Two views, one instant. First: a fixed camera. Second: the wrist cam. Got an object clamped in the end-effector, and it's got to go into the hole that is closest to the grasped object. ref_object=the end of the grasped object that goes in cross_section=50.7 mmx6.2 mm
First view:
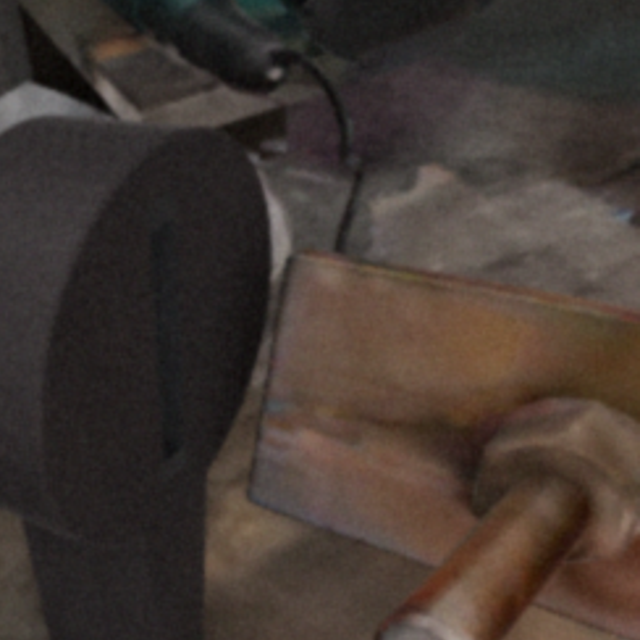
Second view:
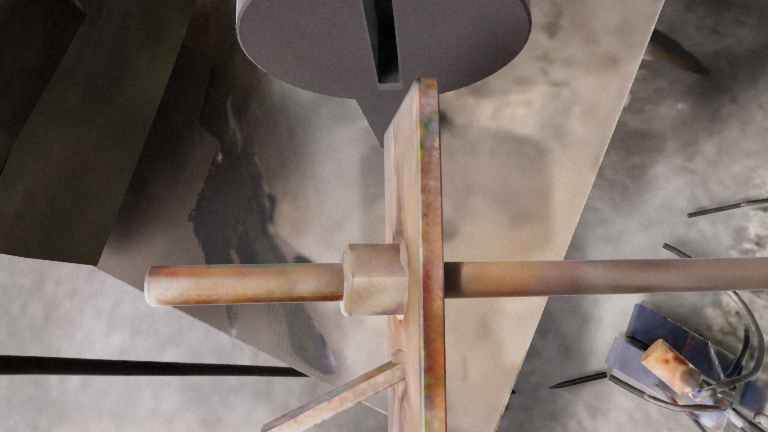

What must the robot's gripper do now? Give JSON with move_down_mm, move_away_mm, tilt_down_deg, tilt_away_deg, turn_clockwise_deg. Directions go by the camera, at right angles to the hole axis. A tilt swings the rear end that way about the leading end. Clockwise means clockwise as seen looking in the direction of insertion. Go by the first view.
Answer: {"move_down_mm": -1.4, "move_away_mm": -8.5, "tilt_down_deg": -1, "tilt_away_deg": -1, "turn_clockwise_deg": -13}
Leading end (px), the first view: [270, 379]
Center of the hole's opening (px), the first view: [168, 347]
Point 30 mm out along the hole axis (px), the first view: [325, 385]
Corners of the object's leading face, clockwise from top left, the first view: [283, 252], [298, 245], [258, 492], [244, 502]
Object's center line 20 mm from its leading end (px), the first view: [382, 410]
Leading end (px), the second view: [407, 109]
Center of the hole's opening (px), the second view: [384, 46]
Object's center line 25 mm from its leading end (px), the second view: [409, 192]
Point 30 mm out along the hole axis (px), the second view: [385, 145]
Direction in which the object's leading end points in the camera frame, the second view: [-0.02, -0.99, 0.15]
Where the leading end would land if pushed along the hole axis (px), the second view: [405, 54]
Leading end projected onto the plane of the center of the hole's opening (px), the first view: [186, 358]
